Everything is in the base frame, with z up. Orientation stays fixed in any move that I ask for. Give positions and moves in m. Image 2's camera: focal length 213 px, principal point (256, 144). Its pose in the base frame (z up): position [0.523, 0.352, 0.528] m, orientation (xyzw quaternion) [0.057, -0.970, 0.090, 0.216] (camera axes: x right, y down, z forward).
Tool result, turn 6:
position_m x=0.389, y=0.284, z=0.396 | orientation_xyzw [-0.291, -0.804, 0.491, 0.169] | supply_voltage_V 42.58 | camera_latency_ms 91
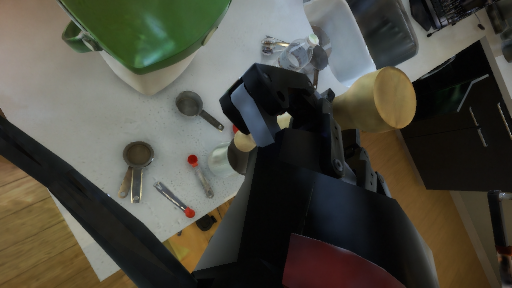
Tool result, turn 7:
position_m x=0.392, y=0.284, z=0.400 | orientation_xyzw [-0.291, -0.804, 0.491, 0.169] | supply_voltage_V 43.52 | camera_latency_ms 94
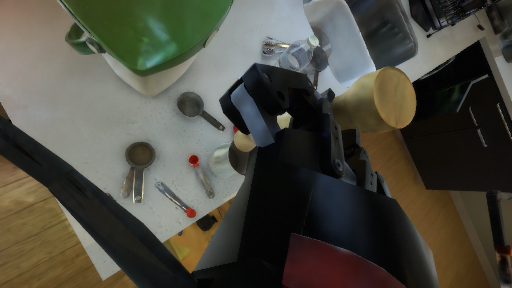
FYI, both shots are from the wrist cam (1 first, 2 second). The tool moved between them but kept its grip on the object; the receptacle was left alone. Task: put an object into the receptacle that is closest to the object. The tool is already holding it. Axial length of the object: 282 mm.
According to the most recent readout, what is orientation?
[-0.291, -0.804, 0.491, 0.169]
